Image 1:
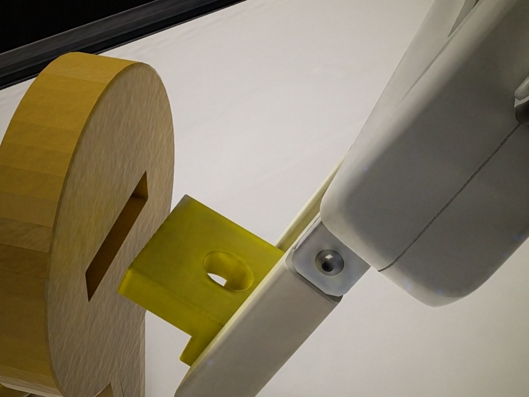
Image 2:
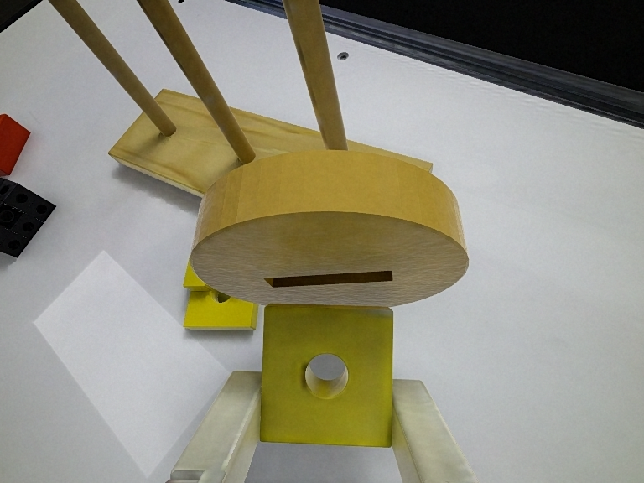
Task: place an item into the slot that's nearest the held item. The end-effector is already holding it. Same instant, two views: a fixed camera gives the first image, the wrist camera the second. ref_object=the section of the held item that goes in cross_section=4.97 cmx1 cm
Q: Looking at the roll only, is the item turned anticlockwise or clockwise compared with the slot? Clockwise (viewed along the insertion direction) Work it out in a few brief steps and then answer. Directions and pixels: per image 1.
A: Across its leading end, its midline runs from (146, 251) to (158, 228)
Matched to the slot, that would run from (147, 249) to (156, 229)
So it's rolled about 10° clockwise
Final answer: clockwise

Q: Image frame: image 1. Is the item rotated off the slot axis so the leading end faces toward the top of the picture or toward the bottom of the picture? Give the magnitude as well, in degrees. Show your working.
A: Leading end at (152, 240)
30 mm back along its center line: (234, 288)
If it were straight, that would be at (244, 258)
The difference has a component of 32.3 px toward the bottom of the picture
At about 3.24 px/mm, that's 32.3 / 3.24 = 10.0 mm
Its rear end leans asin(10.0 / 30) = 19° that way, so its leading end points toward the top of the picture
Final answer: 19° up

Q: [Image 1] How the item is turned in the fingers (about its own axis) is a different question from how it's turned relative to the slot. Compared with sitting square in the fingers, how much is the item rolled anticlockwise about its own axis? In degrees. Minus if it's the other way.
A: 1

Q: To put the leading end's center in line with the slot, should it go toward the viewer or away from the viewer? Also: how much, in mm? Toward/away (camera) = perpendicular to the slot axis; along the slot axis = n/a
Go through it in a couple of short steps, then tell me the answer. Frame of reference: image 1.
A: Image 1: leading end at (152, 240), slot at (118, 233)
Image 2: leading end at (328, 306), slot at (328, 279)
Let g be the gap along the axis, d the offset away from image 1's camera, and s the offset downward in image 1
s ≈ 0.0 mm
In image 1 it looks 10.6 mm out along the axis: 0.95 g + 0.32 d = 10.6
In image 2 it looks 0.2 mm across the axis (right is positive): 0.85 d - 0.53 s = 0.2
Solving: g = 11.1 mm, d = 0.2 mm
Final answer: 0.2 mm toward

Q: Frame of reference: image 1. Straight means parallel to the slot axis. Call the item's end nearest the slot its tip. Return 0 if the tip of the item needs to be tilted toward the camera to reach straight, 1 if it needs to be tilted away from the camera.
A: 1

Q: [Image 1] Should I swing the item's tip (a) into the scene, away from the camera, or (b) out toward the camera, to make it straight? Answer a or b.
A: a
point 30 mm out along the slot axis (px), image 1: (209, 251)
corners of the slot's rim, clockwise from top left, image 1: (146, 169), (148, 198), (88, 302), (85, 272)
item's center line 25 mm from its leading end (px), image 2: (327, 370)
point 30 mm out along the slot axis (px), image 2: (327, 356)
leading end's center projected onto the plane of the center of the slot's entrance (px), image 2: (328, 279)
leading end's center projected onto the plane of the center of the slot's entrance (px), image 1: (118, 233)
